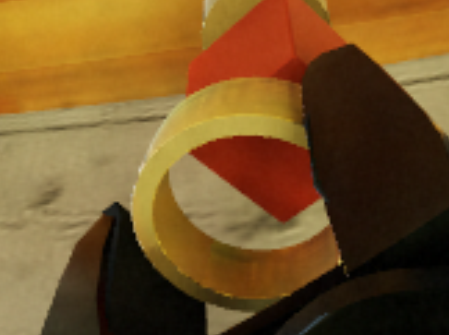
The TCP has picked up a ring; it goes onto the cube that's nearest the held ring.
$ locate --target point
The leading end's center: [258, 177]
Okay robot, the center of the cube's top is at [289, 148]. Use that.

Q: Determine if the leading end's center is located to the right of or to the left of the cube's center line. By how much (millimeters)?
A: Left, 6.0 mm

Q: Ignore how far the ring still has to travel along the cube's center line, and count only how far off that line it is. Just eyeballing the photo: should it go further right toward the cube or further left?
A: It should go further right.

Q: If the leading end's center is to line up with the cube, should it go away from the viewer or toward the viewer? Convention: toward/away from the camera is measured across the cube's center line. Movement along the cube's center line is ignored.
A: Toward

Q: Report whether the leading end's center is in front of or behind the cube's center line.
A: Behind

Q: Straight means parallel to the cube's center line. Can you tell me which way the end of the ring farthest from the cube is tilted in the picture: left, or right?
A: Left

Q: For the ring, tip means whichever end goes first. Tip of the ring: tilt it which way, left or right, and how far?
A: 4.7° to the left

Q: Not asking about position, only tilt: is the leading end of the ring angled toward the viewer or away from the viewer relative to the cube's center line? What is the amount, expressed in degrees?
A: Away, 9.9°

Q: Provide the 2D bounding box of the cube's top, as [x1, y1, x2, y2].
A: [178, 54, 397, 226]

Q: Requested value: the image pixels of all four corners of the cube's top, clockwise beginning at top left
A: [178, 148], [295, 54], [397, 147], [283, 226]

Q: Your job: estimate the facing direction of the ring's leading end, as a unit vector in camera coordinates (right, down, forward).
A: [0.14, -0.28, 0.95]

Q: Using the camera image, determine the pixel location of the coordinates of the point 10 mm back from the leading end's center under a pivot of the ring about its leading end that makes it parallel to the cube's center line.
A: [259, 215]

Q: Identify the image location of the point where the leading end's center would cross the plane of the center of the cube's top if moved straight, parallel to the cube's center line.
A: [257, 157]
